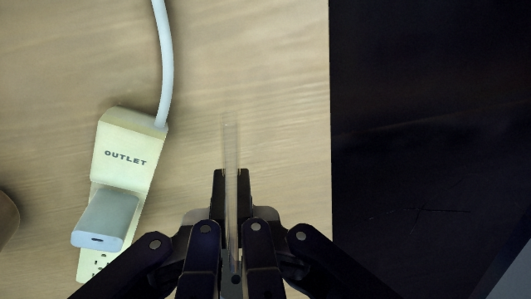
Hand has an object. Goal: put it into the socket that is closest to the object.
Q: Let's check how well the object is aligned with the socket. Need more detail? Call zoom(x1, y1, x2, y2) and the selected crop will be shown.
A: zoom(180, 199, 280, 299)
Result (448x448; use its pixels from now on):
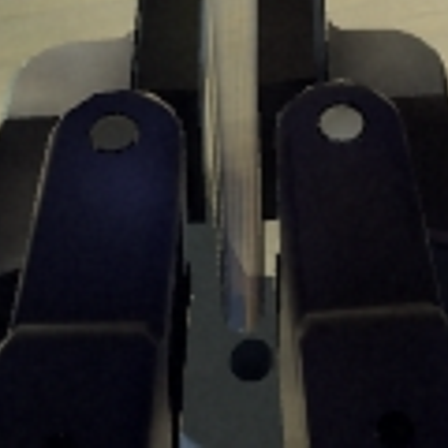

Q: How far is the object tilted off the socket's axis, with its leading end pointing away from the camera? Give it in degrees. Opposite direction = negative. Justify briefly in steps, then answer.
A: If it were straight, the object would be seen about 30° from end-on
It's seen about 16° from end-on
Its tail end leans 30 - 16 = 14° closer to the camera, so its leading end points farther from the camera
Final answer: 14

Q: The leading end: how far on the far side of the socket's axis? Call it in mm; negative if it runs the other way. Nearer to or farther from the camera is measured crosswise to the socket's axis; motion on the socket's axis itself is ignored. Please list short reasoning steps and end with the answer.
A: Leading end at [243, 311], socket at [251, 360]
Gap along the axis ≈ 28.4 mm
Pushed straight in, it lands at [245, 375]
Its miss has a component of 15.3 px closer to the camera
Scale that way ≈ 4.06 px/mm
Offset = 15.3 / 4.06 = 3.8 mm
Final answer: -3.8
